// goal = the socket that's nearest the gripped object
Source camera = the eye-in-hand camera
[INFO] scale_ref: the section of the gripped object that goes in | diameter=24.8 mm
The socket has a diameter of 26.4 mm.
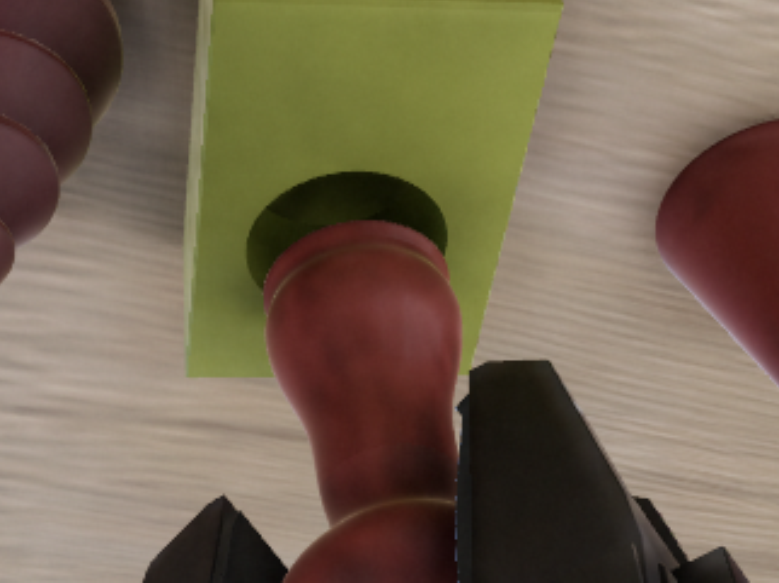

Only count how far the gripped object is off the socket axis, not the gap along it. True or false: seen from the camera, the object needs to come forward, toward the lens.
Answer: True

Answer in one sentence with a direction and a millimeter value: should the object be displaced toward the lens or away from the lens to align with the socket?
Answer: It should be displaced 4.6 mm toward the lens.
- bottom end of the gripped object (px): (355,285)
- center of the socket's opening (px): (347,247)
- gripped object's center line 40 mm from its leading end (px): (404,561)
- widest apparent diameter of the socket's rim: 203 px
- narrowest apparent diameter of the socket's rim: 144 px
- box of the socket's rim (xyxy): [246, 171, 447, 317]
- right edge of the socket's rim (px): (447,231)
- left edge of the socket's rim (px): (246,263)
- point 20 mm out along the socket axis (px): (366,369)
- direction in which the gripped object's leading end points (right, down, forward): [-0.10, -0.55, 0.83]
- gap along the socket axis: 2.6 mm
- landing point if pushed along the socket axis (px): (353,271)
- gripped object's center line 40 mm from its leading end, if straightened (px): (401,567)
